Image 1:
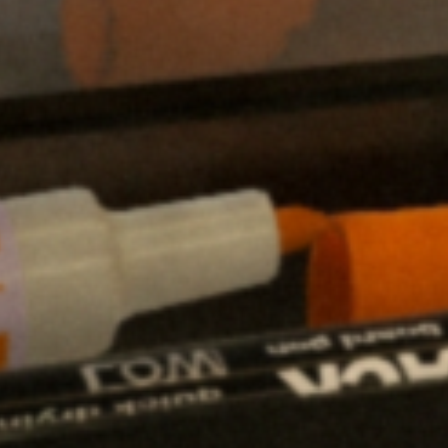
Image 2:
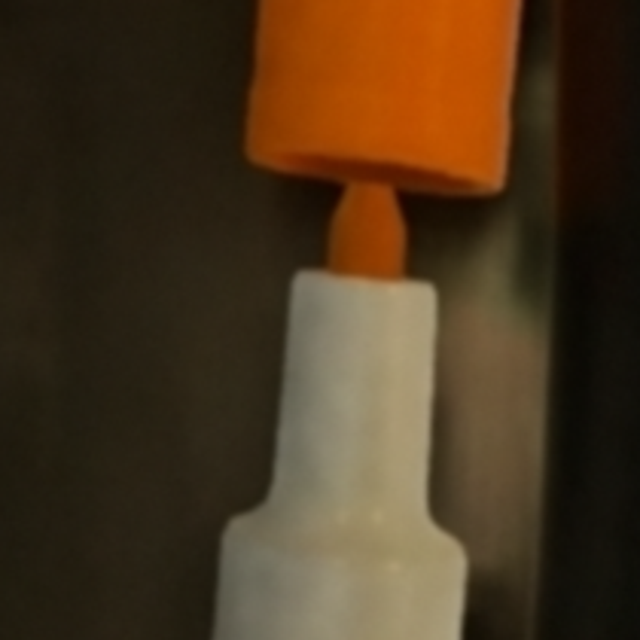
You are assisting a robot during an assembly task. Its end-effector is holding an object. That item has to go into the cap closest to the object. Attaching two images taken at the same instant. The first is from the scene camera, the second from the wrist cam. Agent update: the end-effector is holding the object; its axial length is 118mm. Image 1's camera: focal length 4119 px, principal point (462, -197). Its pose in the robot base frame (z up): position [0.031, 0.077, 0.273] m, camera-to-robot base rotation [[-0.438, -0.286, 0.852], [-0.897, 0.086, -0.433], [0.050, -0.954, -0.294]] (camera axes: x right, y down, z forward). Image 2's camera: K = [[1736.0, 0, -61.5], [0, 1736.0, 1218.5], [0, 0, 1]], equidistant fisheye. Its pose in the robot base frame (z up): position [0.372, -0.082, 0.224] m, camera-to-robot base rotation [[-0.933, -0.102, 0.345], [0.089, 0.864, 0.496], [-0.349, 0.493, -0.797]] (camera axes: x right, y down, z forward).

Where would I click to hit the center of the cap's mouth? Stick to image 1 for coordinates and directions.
(331, 301)

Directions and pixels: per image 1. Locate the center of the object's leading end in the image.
(326, 223)

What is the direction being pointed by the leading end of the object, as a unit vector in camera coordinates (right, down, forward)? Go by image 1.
[0.94, -0.10, 0.32]

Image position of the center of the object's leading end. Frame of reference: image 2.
(370, 183)

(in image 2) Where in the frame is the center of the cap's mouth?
(373, 173)

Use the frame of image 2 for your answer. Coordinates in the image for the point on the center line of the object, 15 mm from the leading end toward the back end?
(357, 403)

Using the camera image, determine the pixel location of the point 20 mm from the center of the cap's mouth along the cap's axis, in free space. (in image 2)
(344, 445)

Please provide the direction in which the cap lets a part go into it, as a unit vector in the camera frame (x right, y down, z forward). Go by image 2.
[0.06, -0.87, -0.49]

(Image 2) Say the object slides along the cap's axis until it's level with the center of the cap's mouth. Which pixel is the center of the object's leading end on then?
(372, 157)

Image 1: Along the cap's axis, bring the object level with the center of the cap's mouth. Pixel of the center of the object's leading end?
(343, 222)

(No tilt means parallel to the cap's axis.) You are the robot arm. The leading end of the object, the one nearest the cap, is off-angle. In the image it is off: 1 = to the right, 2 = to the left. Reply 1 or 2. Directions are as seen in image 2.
2

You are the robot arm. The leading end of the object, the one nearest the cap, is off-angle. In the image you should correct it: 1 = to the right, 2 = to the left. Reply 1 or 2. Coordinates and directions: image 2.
1

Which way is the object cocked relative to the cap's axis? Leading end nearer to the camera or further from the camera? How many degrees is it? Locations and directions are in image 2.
6.1 deg nearer

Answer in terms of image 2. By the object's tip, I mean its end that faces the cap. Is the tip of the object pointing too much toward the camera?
Yes

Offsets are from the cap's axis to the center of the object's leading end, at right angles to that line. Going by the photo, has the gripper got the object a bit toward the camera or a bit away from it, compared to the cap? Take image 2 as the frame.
A bit toward the camera, 9 mm.

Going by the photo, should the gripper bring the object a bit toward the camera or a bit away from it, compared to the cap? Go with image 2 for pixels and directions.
A bit away from the camera, 9 mm.
